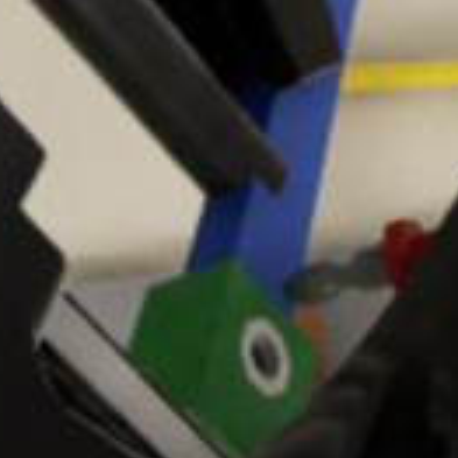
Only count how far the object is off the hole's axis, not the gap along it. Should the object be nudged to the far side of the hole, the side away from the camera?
No

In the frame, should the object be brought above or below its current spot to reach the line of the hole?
Below

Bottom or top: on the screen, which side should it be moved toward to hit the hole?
bottom

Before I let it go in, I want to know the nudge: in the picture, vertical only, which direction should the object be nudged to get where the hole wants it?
Down
